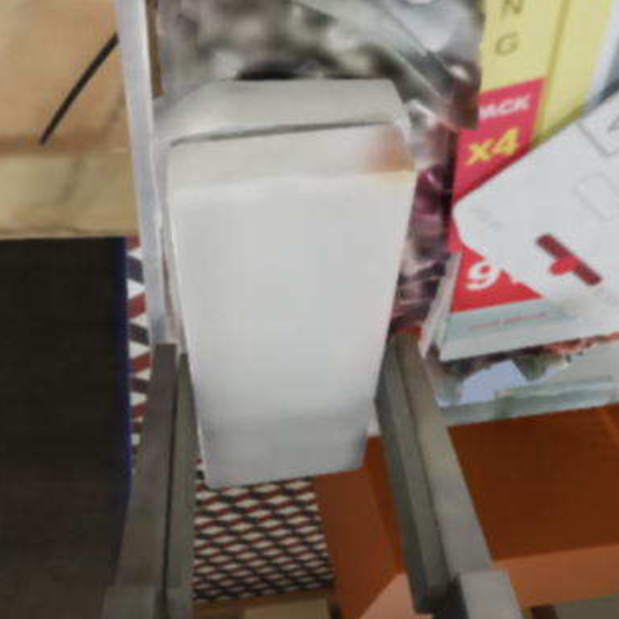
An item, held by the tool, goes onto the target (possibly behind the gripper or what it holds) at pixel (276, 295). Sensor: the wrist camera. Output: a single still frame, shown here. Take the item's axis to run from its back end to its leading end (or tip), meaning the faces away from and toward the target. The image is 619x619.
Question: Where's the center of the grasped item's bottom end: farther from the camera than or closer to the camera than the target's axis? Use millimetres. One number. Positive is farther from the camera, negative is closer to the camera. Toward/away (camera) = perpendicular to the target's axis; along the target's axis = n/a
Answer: 0.0

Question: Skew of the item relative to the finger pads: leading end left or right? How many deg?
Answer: Left, 6°

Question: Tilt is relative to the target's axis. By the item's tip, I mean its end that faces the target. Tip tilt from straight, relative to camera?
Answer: 4° away from the camera.

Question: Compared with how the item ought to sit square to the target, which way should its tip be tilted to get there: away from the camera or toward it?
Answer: Toward it

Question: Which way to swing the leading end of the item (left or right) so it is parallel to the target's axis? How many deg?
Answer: Left, 1°

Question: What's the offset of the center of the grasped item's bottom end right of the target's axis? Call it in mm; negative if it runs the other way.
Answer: 0.0

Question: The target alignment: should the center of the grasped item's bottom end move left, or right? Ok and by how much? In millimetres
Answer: 0.0 mm

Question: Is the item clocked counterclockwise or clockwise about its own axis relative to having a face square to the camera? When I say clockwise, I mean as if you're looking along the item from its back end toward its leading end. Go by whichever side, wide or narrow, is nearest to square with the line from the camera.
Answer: Clockwise
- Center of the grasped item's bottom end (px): x=282, y=320
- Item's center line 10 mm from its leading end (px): x=291, y=363
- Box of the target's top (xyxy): [145, 109, 418, 415]
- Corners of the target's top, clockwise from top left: x=145, y=134, x=418, y=109, x=354, y=391, x=185, y=415
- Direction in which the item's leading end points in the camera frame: [-0.13, -0.66, 0.74]
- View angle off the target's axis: 53°
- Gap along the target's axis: 6.2 mm
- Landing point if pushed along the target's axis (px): x=276, y=295
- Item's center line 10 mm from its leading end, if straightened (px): x=292, y=365
